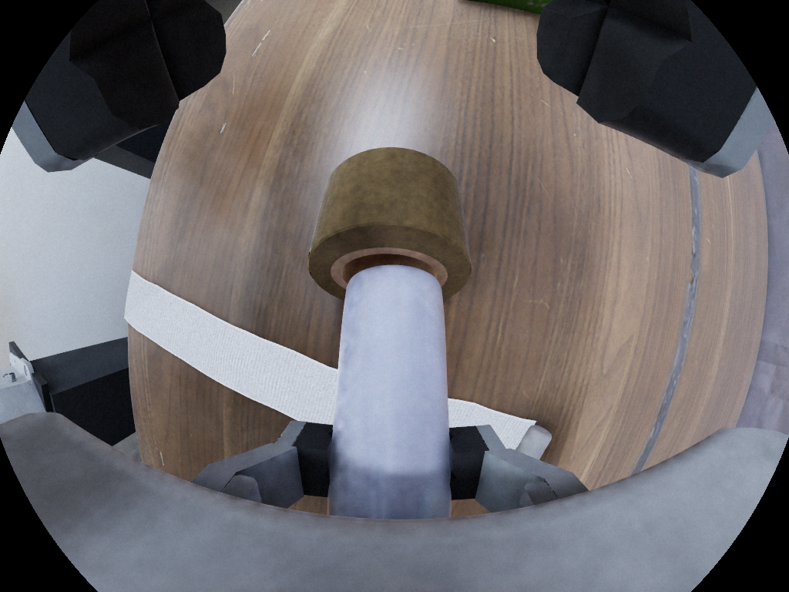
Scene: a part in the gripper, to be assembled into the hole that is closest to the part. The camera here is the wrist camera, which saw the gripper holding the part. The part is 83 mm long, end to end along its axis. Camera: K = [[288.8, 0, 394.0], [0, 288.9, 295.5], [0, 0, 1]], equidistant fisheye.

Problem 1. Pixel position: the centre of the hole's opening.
(388, 277)
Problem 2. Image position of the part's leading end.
(394, 288)
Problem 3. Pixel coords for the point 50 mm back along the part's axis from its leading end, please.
(391, 427)
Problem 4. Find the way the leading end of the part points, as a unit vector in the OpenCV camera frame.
[0.02, -0.85, 0.53]
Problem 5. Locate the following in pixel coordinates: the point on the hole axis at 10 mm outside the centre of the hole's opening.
(387, 301)
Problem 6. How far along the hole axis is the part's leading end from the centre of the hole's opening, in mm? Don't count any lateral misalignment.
4 mm
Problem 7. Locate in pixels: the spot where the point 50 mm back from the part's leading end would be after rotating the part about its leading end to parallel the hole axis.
(389, 428)
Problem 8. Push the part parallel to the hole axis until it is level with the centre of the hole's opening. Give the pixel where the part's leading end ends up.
(394, 278)
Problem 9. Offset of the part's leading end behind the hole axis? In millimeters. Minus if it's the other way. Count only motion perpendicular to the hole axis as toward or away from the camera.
1
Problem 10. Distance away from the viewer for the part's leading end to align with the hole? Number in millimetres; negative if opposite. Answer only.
-1
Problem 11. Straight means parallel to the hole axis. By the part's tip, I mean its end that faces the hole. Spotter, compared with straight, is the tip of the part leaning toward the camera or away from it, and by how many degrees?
Away from the camera, 6.0°
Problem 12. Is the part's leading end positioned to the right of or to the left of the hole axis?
Right
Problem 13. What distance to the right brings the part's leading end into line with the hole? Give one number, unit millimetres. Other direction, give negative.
-2
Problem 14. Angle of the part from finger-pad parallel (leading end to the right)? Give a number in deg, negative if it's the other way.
0.0
